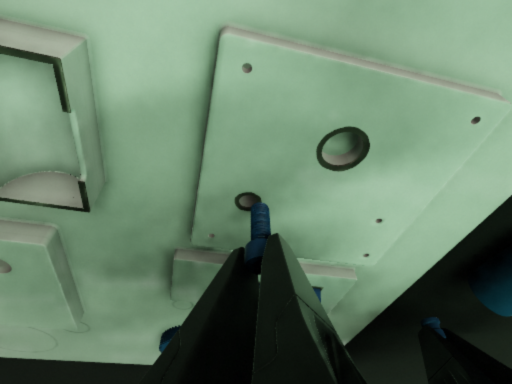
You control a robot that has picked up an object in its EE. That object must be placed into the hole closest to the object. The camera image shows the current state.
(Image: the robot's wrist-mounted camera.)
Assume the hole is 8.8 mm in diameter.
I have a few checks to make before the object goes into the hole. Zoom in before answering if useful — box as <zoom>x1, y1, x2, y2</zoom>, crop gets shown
<zoom>170, 130, 330, 290</zoom>
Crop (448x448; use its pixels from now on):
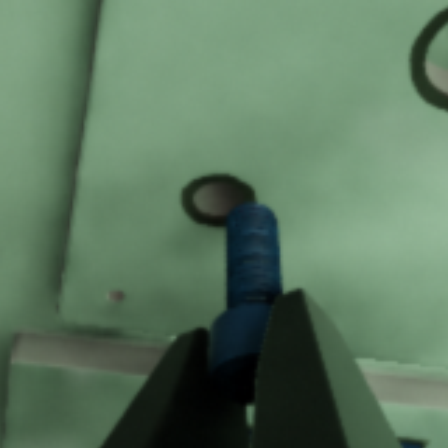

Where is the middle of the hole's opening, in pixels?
(218, 201)

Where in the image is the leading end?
(251, 220)

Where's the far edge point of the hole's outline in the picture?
(219, 219)

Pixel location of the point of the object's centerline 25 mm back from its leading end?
(256, 362)

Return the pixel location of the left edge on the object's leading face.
(225, 221)

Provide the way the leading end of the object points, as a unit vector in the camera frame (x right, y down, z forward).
[-0.02, -0.69, 0.72]

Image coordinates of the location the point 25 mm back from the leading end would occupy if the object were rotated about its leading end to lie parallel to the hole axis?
(258, 360)

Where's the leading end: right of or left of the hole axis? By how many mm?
right, 5.2 mm

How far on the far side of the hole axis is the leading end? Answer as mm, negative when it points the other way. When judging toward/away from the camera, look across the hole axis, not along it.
-9.0

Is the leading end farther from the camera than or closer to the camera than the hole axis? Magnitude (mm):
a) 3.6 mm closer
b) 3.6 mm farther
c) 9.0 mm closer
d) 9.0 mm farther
c
